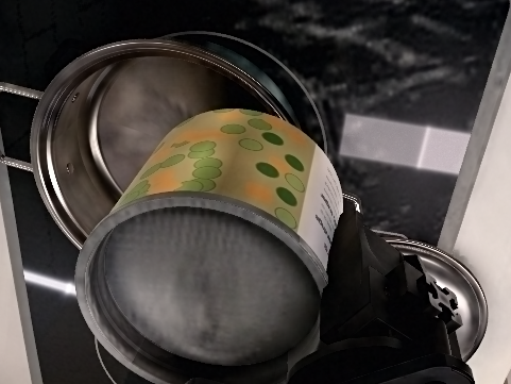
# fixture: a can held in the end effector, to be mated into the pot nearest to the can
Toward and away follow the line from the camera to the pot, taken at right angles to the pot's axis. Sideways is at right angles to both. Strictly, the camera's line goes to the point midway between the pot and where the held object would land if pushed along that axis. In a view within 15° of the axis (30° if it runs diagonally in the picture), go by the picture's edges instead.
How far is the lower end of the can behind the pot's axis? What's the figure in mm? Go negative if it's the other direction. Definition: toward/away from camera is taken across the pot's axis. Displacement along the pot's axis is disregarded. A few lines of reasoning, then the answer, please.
Leading end at (244, 202), pot at (172, 186)
Gap along the axis ≈ 10.7 mm
Pushed straight in, it lands at (250, 187)
Its miss has a component of 34.3 px toward the viewer
Scale that way ≈ 2.45 px/mm
Offset = 34.3 / 2.45 = 14.0 mm
=> -14.0
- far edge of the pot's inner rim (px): (131, 278)
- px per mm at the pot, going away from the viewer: 2.4
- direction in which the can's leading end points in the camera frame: [0.08, -0.57, 0.82]
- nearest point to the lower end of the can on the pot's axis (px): (163, 201)
